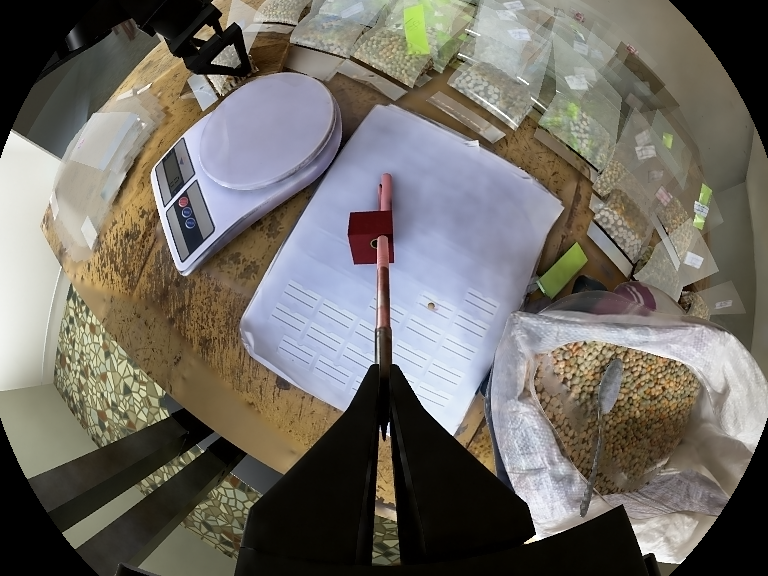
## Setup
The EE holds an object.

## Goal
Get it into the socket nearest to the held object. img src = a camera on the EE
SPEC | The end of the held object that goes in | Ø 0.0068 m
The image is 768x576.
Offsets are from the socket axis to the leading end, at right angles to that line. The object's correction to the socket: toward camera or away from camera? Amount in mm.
Away from camera, 6.4 mm.
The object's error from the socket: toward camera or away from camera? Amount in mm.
Toward camera, 6.4 mm.
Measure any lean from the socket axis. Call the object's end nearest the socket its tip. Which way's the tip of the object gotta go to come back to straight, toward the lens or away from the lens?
Toward
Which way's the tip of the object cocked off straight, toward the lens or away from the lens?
Away
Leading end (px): [382, 238]
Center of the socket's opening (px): [377, 243]
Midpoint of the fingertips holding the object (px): [384, 375]
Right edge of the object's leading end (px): [388, 238]
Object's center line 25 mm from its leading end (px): [382, 263]
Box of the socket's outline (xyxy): [371, 239, 383, 247]
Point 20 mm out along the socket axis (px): [377, 267]
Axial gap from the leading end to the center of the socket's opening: 1.4 mm
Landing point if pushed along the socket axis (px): [382, 237]
